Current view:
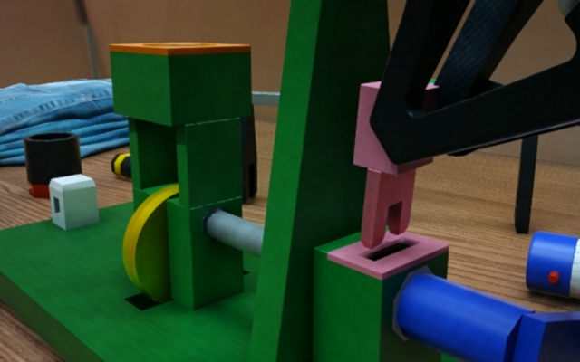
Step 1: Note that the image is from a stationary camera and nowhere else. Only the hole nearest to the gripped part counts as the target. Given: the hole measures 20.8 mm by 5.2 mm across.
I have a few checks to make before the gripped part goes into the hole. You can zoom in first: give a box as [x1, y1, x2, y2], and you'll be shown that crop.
[290, 140, 460, 310]
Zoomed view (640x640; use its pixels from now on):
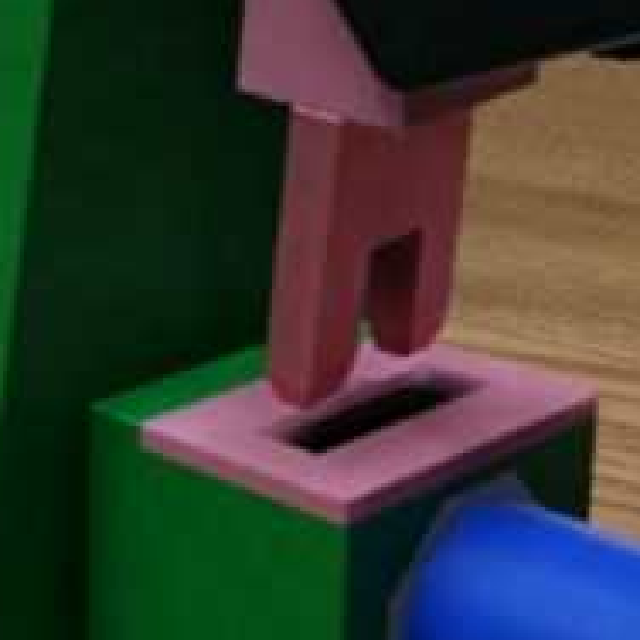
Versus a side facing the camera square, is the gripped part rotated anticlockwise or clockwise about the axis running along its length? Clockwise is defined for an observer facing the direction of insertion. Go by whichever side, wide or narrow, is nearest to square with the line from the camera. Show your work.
Across its lower end, its midline runs from (335, 366) to (376, 380)
Square to the camera, that would run from (331, 370) to (380, 376)
So it's rolled about 29° clockwise
Final answer: clockwise
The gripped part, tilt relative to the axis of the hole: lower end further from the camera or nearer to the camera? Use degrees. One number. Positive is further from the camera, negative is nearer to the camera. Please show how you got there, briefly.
If it were straight, the gripped part would be seen about 70° from end-on
It's seen about 67° from end-on
Its back end leans 70 - 67 = 3° nearer to the camera, so its lower end points further from the camera
Final answer: 3
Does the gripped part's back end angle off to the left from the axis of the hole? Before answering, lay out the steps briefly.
Lower end at (355, 373)
20 mm back along its center line: (384, 126)
If it were straight, that would be at (366, 122)
The difference has a component of 18.3 px to the right
At about 13.54 px/mm, that's 18.3 / 13.54 = 1.4 mm
Its back end leans asin(1.4 / 20) = 4° that way, so its lower end points to the left
Final answer: no
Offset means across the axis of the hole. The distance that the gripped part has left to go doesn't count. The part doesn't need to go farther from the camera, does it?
Yes, it does.
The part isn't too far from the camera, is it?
No, it isn't.
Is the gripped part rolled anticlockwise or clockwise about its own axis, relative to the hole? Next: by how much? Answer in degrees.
anticlockwise, 7°
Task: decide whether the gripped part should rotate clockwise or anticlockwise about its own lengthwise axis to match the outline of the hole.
clockwise
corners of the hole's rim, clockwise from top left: (260, 430), (428, 366), (484, 383), (317, 451)
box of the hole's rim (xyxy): [260, 366, 484, 451]
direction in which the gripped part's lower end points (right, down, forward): [-0.06, 0.95, 0.31]
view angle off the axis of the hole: 69°
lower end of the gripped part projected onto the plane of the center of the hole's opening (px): (354, 412)
